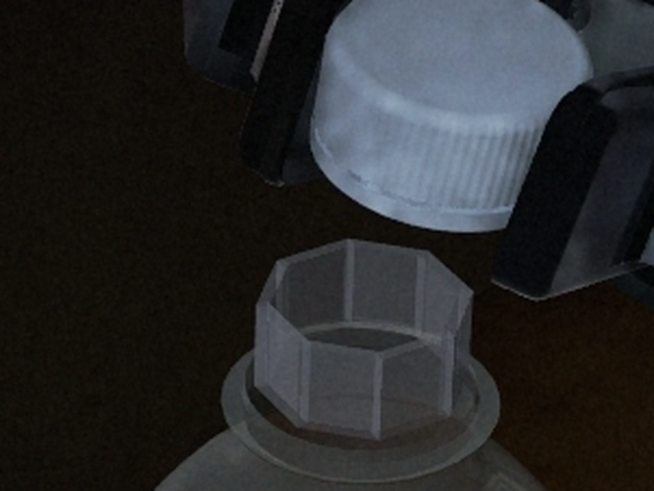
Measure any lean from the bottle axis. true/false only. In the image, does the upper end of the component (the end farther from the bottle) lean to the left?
false
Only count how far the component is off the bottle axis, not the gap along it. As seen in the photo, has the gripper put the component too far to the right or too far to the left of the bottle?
It has put it too far to the right.
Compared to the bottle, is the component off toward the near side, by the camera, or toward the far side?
Toward the far side, 10 mm.
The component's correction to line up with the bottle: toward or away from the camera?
Toward
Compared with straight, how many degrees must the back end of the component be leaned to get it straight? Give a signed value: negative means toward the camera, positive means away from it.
+4°
